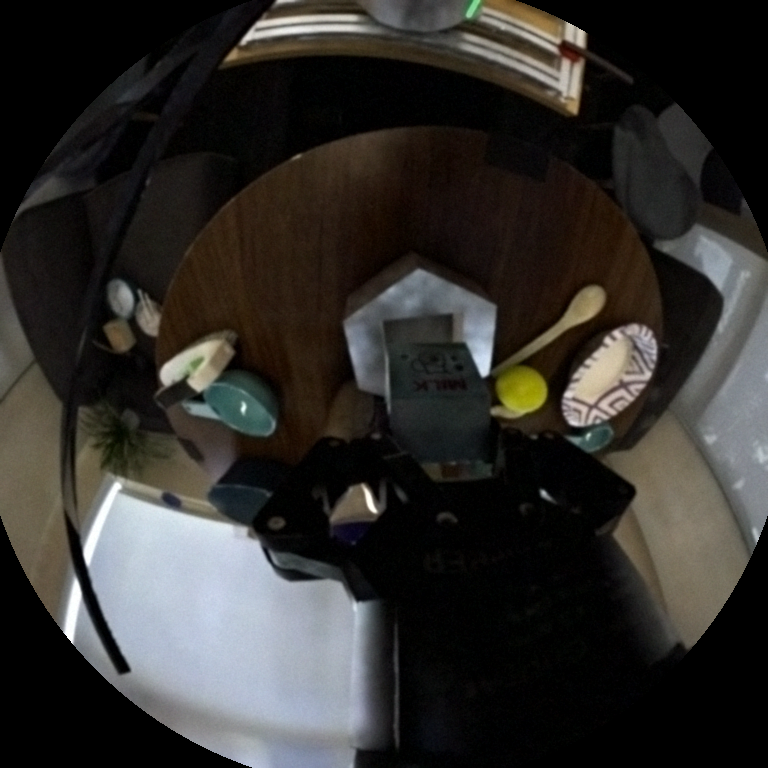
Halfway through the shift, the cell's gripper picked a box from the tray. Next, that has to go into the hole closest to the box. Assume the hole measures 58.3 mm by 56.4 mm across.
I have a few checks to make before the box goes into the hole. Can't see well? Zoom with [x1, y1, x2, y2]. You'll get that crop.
[290, 250, 550, 510]
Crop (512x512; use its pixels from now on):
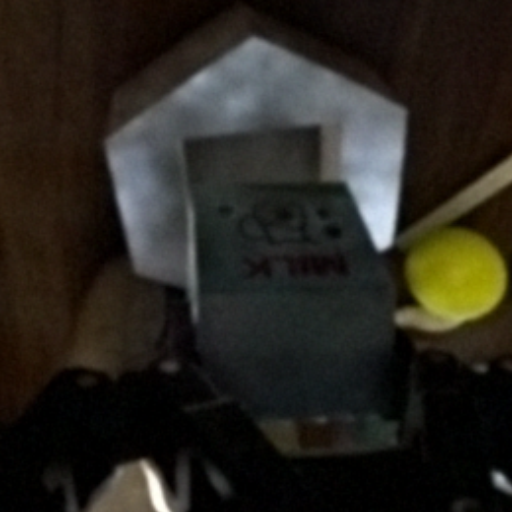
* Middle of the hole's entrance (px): [263, 197]
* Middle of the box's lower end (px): [262, 240]
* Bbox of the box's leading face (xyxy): [188, 179, 346, 294]
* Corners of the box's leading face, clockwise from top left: [189, 179], [346, 179], [323, 291], [188, 294]
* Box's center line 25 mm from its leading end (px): [273, 289]
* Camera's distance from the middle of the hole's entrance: 20.5 cm
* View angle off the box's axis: 39°
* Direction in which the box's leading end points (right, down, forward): [-0.03, -0.65, 0.76]
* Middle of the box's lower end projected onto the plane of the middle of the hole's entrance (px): [255, 209]
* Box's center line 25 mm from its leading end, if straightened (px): [273, 289]
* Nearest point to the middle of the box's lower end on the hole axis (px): [271, 227]

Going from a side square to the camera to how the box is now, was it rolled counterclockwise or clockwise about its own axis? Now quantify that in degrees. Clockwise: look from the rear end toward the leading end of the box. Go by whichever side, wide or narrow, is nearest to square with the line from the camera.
Clockwise, 15°

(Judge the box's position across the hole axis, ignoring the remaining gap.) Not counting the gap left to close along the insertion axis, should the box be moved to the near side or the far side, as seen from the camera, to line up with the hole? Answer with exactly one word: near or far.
near

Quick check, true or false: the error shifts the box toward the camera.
False

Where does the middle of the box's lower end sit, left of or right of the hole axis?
Left

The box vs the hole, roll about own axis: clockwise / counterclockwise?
Clockwise

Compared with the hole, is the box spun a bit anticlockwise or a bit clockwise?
clockwise
